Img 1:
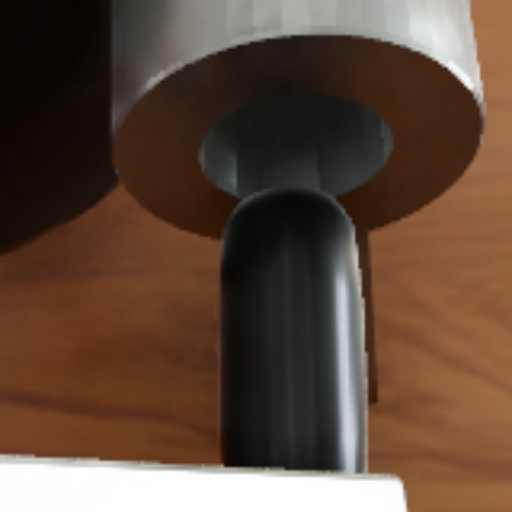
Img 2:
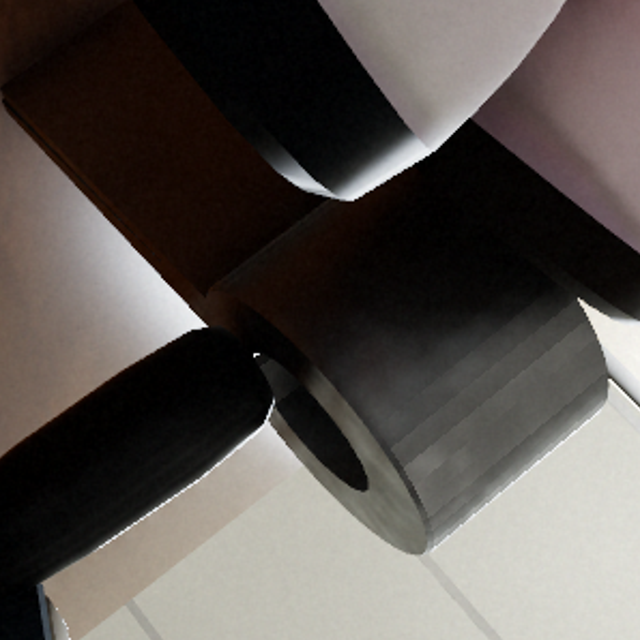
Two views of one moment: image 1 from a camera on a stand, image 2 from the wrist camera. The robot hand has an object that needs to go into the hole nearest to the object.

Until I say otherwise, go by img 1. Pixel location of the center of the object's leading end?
(287, 204)
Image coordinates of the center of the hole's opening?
(295, 152)
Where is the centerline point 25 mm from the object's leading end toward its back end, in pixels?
(292, 413)
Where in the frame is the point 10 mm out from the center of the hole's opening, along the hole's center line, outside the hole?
(301, 233)
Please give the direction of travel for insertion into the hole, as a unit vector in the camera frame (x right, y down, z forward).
[0.01, -0.90, 0.44]
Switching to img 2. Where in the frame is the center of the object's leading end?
(252, 360)
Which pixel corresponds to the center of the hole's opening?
(308, 422)
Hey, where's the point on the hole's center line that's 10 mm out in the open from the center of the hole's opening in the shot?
(241, 474)
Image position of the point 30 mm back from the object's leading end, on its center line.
(44, 505)
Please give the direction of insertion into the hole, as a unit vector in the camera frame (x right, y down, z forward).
[0.79, -0.59, 0.15]
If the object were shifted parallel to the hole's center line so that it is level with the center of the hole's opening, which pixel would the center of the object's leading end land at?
(254, 359)
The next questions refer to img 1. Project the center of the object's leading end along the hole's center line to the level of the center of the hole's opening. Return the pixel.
(287, 203)
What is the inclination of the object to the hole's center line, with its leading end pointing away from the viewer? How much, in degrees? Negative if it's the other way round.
-2.2
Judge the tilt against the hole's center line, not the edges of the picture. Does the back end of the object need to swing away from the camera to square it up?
No
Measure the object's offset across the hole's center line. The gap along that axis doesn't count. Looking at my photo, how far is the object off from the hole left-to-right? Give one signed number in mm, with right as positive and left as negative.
-1.2 mm
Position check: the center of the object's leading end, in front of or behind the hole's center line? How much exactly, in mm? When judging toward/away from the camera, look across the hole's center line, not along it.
behind, 9.7 mm
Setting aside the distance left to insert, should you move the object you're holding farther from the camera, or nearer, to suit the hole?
Nearer
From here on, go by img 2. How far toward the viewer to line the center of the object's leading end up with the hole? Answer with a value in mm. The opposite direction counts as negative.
1.8
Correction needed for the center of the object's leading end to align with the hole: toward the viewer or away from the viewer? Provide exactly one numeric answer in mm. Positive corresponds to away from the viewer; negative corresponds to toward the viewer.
-1.8
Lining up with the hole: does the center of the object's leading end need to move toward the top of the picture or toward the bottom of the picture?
down
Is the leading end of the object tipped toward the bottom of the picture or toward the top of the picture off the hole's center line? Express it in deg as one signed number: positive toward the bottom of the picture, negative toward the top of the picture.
2.8
